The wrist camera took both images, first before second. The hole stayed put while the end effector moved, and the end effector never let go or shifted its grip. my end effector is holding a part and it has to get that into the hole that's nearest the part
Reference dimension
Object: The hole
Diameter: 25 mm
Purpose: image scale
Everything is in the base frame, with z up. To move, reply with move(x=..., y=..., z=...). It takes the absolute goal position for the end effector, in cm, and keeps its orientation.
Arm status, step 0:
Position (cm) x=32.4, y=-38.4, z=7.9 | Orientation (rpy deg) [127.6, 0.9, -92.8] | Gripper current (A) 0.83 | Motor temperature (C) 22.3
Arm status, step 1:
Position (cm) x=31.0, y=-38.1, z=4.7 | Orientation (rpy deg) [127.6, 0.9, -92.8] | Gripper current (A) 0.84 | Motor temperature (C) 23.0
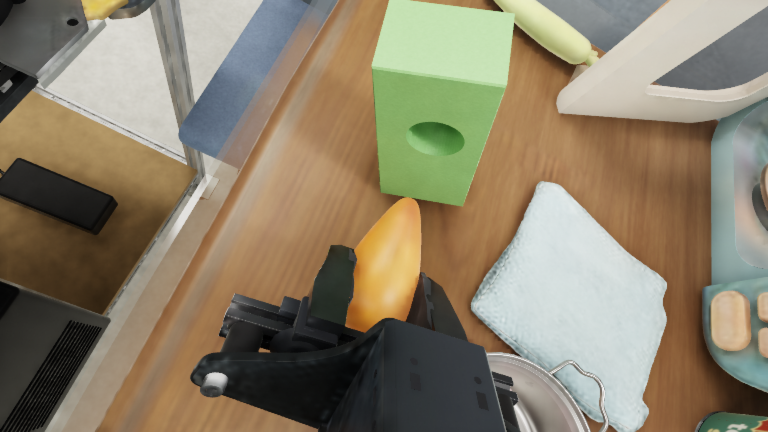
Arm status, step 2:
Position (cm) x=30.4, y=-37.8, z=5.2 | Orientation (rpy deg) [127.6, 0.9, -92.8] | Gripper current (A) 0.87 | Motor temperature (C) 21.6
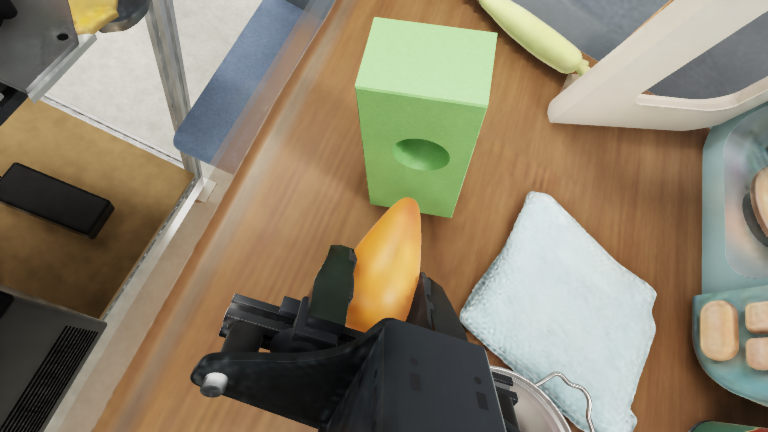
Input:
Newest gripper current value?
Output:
0.87 A

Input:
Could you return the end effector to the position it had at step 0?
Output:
move(x=32.4, y=-38.4, z=7.9)
